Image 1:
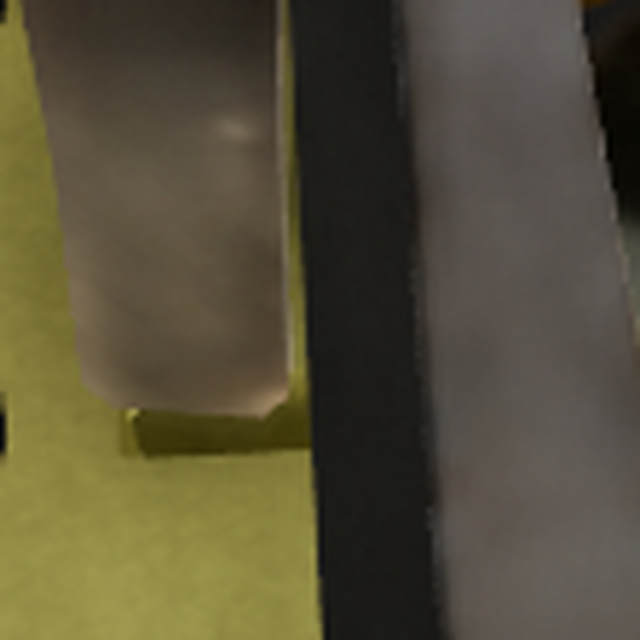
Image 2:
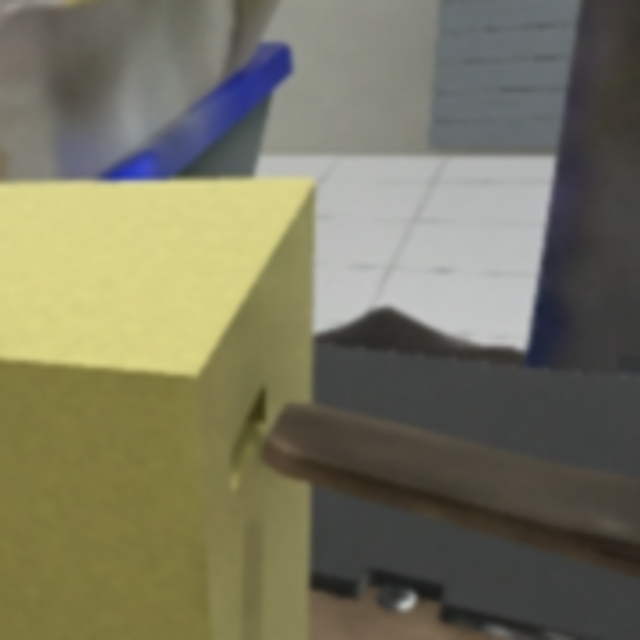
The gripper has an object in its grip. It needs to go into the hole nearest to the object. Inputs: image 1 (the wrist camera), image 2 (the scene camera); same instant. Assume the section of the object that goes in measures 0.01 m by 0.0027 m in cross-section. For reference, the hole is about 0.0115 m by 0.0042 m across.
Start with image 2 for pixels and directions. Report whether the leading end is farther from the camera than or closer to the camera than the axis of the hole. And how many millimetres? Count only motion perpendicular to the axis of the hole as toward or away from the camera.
2 mm farther

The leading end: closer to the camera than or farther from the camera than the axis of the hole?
Farther

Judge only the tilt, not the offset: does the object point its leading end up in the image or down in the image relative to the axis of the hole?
Up

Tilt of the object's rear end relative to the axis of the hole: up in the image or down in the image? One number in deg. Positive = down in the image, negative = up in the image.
7

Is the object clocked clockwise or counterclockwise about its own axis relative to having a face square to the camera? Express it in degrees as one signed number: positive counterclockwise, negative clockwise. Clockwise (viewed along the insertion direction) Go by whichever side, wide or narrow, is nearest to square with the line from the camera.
28

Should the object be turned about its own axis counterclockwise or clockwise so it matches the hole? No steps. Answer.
Counterclockwise

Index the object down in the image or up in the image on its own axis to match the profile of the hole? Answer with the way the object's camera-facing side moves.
Down

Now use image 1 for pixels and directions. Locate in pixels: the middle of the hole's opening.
(236, 412)

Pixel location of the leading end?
(188, 392)

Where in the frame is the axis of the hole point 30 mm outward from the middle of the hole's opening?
(179, 147)

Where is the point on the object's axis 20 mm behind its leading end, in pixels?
(168, 173)

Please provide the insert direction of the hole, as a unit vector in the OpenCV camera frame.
[0.06, 0.52, 0.85]

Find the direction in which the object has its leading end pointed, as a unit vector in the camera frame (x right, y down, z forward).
[0.02, 0.62, 0.79]

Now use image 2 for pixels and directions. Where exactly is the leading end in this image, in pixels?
(272, 431)

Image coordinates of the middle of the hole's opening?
(249, 437)

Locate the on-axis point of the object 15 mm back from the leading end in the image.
(463, 476)

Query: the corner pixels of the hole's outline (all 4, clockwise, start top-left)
(265, 382), (265, 423), (231, 496), (230, 453)

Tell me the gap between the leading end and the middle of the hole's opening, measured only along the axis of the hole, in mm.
1

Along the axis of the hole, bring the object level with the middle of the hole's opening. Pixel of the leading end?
(255, 429)

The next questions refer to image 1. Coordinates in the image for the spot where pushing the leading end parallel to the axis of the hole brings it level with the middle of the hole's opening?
(191, 403)

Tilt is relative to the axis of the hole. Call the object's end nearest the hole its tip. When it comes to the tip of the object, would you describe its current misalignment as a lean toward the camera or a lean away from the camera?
Toward
